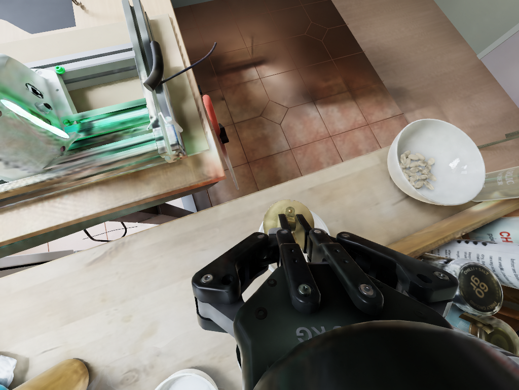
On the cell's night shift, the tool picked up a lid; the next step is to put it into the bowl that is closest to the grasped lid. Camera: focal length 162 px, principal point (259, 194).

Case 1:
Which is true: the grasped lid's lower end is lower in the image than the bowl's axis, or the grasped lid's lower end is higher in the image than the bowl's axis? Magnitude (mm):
higher, 20.6 mm
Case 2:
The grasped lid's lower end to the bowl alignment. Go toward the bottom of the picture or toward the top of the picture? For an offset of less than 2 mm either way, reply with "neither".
down
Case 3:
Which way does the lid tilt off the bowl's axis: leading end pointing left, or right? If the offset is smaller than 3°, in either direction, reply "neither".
right
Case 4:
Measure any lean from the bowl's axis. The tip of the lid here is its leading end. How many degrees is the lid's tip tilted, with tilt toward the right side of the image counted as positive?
9°
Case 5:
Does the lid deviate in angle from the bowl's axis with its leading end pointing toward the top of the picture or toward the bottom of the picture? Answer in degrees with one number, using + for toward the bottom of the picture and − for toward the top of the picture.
-7
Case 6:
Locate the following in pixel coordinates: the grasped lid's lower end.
(288, 224)
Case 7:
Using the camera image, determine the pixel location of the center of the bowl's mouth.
(296, 241)
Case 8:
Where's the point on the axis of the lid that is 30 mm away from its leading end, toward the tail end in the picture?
(290, 226)
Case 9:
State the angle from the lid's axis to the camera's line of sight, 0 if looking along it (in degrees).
6°
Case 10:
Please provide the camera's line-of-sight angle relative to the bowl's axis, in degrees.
16°
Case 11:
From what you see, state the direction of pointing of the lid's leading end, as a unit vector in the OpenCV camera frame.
[0.10, 0.10, 0.99]
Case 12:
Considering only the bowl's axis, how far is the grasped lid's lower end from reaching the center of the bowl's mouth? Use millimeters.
Unclear at this size: probably 0 to 16 mm. A closer look would help.
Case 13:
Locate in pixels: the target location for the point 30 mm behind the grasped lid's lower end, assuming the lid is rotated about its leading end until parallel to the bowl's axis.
(294, 223)
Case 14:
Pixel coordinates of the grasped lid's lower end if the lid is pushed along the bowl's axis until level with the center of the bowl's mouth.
(286, 224)
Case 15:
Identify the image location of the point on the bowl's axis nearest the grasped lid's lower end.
(299, 242)
